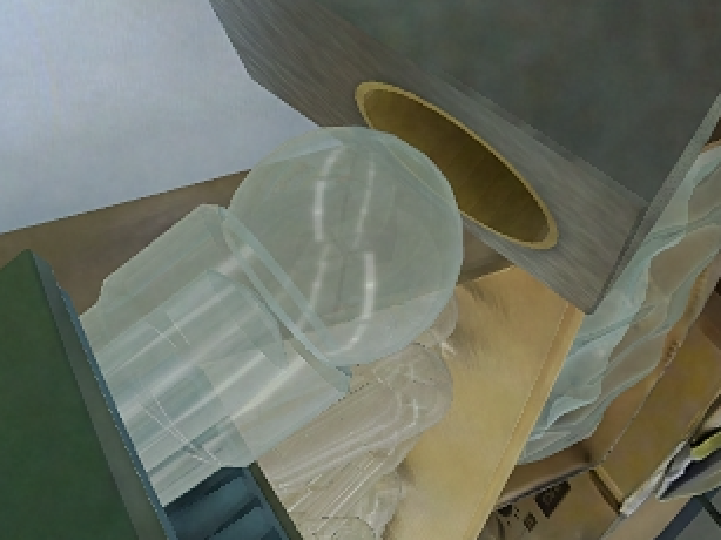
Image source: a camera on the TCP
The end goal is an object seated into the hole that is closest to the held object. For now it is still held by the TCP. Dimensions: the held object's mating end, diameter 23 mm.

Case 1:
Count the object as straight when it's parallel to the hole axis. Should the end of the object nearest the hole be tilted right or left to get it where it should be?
left
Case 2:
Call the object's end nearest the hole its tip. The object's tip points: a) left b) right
b
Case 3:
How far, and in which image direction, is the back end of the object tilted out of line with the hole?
12.3° to the left
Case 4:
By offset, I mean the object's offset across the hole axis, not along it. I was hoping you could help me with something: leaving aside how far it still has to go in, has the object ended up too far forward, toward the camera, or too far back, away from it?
forward
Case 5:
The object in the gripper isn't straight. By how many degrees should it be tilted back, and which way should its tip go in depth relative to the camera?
8.7°, tip away from the camera
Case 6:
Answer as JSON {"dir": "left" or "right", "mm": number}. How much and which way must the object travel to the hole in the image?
{"dir": "right", "mm": 1.2}
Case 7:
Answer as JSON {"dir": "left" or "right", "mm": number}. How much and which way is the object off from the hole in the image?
{"dir": "left", "mm": 1.2}
